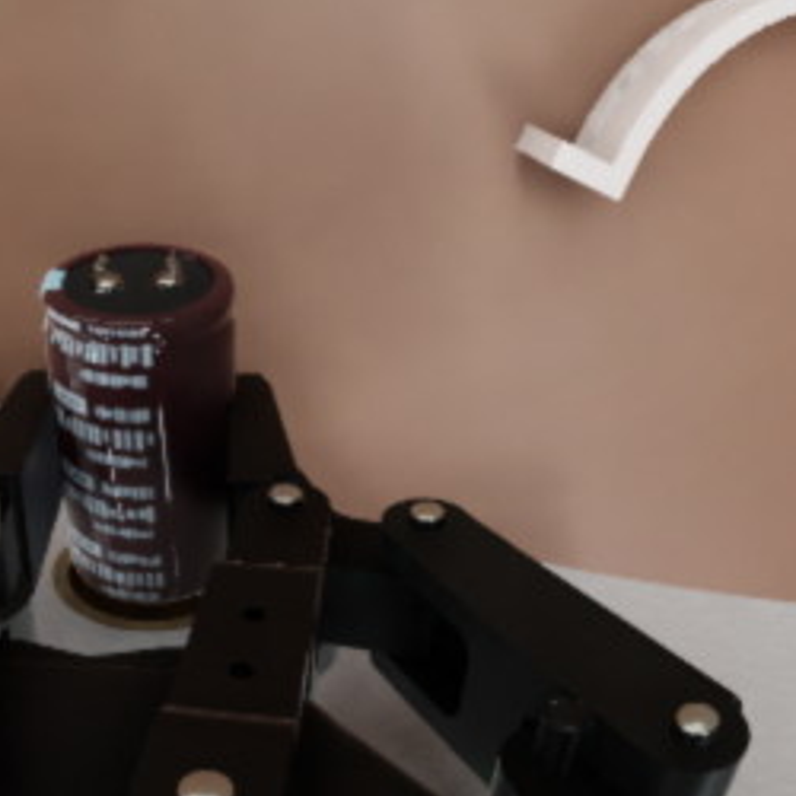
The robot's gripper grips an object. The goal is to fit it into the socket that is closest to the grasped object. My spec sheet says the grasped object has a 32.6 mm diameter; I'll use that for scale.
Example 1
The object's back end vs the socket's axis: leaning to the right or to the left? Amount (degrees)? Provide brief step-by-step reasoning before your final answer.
Leading end at [152, 549]
50 mm back along its center line: [140, 334]
If it were straight, that would be at [142, 318]
The difference has a component of 3.0 px to the left
At about 5.73 px/mm, that's 3.0 / 5.73 = 0.5 mm
Its back end leans asin(0.5 / 50) = 1° that way, so its leading end points to the right
Final answer: left, 1°
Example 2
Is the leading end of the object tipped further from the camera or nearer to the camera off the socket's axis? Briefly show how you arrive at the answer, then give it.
Leading end at [152, 549]
50 mm back along its center line: [140, 334]
If it were straight, that would be at [142, 318]
The difference has a component of 13.6 px nearer to the camera
At about 2.02 px/mm, that's 13.6 / 2.02 = 6.7 mm
Its back end leans asin(6.7 / 50) = 8° that way, so its leading end points further from the camera
Final answer: further
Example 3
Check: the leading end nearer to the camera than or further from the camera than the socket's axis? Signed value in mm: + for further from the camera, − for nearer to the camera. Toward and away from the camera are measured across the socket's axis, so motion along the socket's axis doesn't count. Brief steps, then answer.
Leading end at [152, 549], socket at [153, 569]
Gap along the axis ≈ 5.2 mm
Pushed straight in, it lands at [154, 570]
Its miss has a component of 0.3 px nearer to the camera
Scale that way ≈ 2.83 px/mm
Offset = 0.3 / 2.83 = 0.1 mm
Final answer: -0.1
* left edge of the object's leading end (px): [70, 551]
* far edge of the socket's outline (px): [150, 525]
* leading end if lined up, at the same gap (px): [151, 549]
